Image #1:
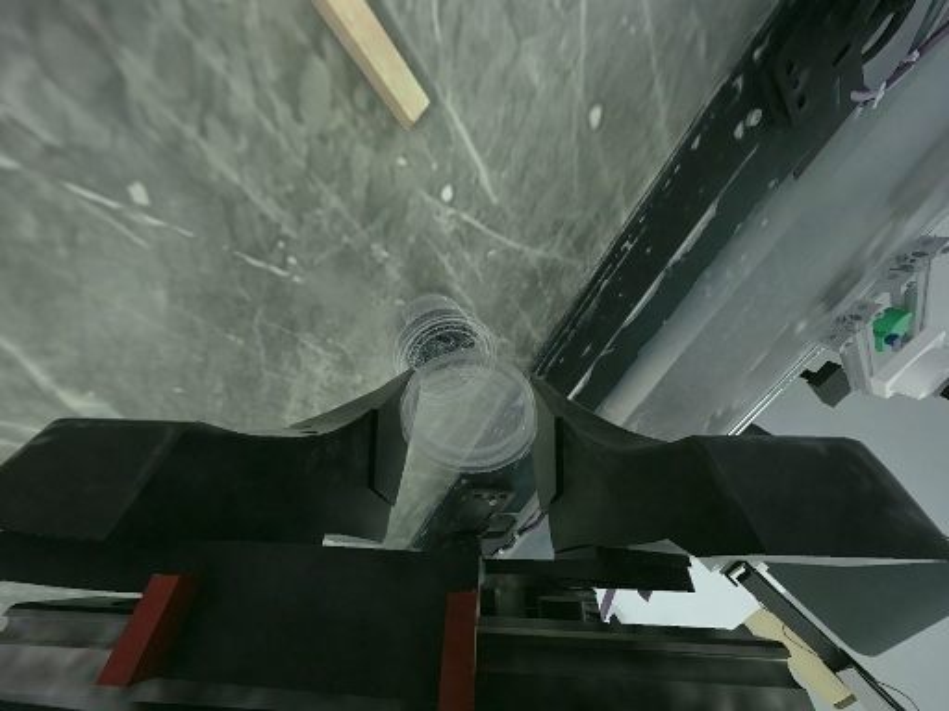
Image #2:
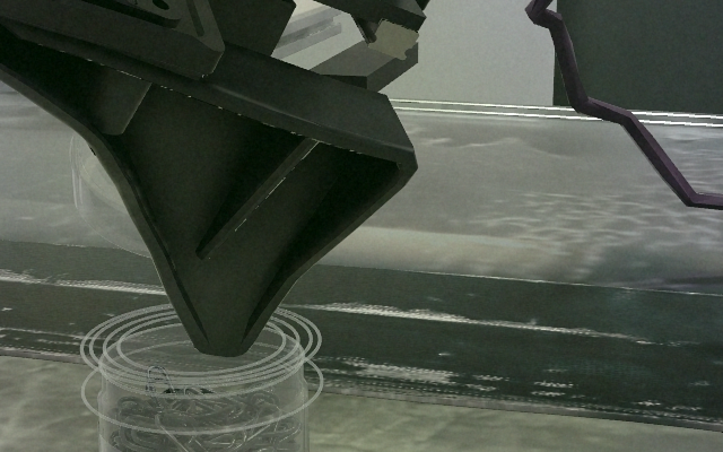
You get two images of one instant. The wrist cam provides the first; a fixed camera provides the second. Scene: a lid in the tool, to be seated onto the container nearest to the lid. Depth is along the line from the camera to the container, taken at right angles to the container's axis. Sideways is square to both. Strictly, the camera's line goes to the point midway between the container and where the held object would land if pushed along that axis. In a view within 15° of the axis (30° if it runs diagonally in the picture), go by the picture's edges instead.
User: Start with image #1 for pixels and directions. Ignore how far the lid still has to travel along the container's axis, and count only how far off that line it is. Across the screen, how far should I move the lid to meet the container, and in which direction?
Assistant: 2 mm to the right

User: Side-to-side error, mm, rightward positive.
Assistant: -2 mm

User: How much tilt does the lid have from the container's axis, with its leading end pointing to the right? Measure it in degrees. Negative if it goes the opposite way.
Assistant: 20

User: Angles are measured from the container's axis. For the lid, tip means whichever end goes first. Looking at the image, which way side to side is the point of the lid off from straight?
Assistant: Right

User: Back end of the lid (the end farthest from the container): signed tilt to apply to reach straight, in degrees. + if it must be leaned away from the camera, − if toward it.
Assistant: 11°

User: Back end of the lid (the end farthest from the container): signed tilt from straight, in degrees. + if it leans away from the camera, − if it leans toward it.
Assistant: -11°
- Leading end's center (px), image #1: (469, 407)
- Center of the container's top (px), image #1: (449, 363)
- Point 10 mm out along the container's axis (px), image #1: (454, 372)
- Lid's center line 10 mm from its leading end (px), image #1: (467, 422)
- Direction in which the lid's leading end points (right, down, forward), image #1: [0.05, -0.47, 0.88]
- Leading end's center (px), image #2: (198, 185)
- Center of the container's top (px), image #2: (201, 339)
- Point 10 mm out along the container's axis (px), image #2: (200, 300)
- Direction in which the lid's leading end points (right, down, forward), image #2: [-0.08, 0.78, 0.62]
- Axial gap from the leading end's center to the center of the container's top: 40 mm
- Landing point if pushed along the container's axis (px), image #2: (203, 341)
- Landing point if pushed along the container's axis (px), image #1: (446, 364)

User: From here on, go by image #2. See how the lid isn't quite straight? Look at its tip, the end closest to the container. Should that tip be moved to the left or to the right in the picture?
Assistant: Right

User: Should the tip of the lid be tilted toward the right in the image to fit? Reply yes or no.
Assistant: yes

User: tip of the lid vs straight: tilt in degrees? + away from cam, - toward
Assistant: +23°

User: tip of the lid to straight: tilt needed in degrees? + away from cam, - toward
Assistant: -23°

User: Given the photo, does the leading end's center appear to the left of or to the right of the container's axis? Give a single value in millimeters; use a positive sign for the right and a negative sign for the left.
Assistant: 0
